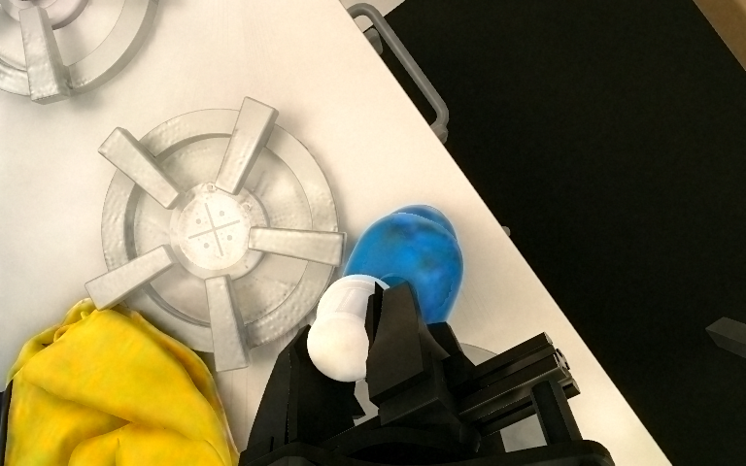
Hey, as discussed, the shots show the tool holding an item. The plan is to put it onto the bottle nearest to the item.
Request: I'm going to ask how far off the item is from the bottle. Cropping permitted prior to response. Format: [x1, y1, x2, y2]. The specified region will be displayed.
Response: [290, 240, 460, 410]
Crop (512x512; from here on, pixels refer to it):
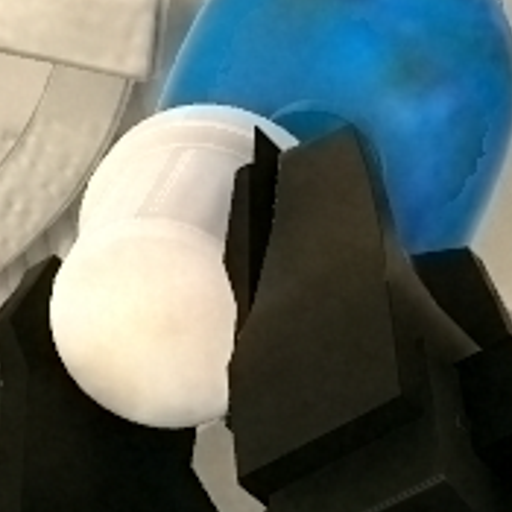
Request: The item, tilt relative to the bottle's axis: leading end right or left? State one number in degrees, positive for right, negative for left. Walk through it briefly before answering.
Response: Leading end at [215, 223]
20 mm back along its center line: [166, 311]
If it were straight, that would be at [188, 262]
The difference has a component of 22.3 px left
At about 11.22 px/mm, that's 22.3 / 11.22 = 2.0 mm
Its rear end leans asin(2.0 / 20) = 6° that way, so its leading end points right
Answer: 6
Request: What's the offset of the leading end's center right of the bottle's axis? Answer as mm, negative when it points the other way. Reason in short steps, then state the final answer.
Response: Leading end at [215, 223], bottle at [310, 183]
Gap along the axis ≈ 9.2 mm
Pushed straight on, it lands at [226, 207]
Its miss has a component of 84.2 px left
Scale that way ≈ 9.44 px/mm
Offset = 84.2 / 9.44 = 8.9 mm
Answer: -8.9
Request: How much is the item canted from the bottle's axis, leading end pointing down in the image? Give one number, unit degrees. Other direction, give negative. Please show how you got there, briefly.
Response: Leading end at [215, 223]
20 mm back along its center line: [166, 311]
If it were straight, that would be at [188, 262]
The difference has a component of 51.0 px down in the image
At about 11.26 px/mm, that's 51.0 / 11.26 = 4.5 mm
Its rear end leans asin(4.5 / 20) = 13° that way, so its leading end points up in the image
Answer: -13
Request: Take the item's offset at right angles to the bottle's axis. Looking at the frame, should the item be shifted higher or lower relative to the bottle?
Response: Higher
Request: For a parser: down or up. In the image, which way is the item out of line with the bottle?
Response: down
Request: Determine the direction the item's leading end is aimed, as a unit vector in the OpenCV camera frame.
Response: [0.20, -0.25, 0.95]
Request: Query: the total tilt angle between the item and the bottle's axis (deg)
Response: 14°
